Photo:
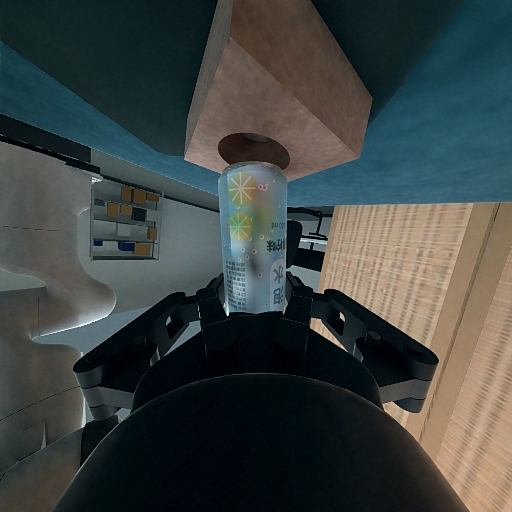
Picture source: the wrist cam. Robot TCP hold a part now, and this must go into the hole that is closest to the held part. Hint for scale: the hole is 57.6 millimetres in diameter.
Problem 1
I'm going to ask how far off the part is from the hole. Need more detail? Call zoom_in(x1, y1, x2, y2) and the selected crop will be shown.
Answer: zoom_in(90, 70, 380, 360)
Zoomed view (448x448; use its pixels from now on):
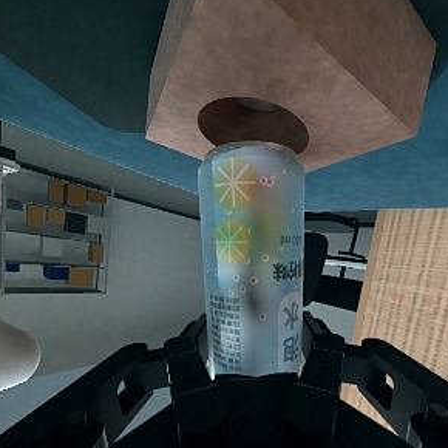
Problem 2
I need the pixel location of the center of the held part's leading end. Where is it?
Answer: (250, 160)
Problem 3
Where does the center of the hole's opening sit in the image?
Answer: (253, 136)
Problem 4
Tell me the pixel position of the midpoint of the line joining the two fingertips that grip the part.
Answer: (255, 326)
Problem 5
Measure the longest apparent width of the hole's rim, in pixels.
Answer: 114
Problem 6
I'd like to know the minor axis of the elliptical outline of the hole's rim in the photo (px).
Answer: 61
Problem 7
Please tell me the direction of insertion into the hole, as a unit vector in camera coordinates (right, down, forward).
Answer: [0.15, -0.98, -0.12]
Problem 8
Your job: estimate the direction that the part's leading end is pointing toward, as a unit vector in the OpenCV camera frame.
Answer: [-0.01, -0.98, -0.19]
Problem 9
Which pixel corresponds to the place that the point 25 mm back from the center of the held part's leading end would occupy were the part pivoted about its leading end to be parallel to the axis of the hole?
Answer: (244, 209)
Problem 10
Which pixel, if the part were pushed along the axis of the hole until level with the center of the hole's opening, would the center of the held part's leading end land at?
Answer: (254, 136)
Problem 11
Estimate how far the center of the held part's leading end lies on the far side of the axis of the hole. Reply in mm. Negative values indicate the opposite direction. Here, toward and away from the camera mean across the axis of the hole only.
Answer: -0.2
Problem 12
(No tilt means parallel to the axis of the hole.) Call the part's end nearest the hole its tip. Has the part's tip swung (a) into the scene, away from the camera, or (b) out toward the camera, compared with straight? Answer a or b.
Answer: b
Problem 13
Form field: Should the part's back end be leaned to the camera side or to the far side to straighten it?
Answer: The back end should be leaned 4° to the camera side.
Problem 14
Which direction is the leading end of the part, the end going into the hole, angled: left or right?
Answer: left
